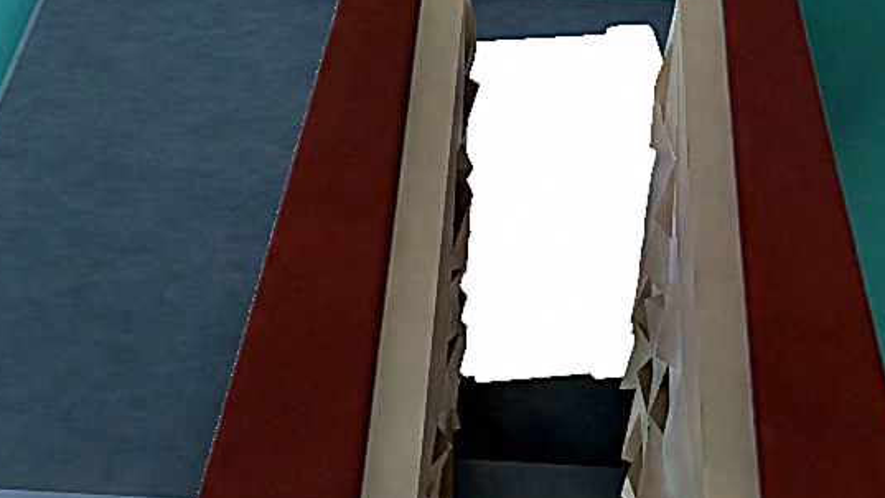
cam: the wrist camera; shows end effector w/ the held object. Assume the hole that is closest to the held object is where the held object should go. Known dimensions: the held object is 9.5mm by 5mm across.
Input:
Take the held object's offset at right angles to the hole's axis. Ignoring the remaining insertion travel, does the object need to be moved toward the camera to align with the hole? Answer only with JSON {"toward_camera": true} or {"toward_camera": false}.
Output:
{"toward_camera": true}
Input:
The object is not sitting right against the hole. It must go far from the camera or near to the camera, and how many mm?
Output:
Near to the camera, by 4 mm.
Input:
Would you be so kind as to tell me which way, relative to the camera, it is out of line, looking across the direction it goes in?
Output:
Away from the camera
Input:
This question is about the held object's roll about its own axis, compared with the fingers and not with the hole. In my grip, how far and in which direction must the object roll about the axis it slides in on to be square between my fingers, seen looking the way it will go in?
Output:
11° clockwise
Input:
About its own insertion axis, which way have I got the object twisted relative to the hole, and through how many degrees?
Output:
Counterclockwise, through 11 degrees.
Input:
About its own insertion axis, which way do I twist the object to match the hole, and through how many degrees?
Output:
Clockwise, through 11 degrees.
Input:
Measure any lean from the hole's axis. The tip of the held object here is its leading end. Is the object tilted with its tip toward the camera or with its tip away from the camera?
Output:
It's tilted 4° with its tip away from the camera.
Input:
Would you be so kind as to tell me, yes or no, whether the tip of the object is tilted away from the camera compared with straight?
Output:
Yes
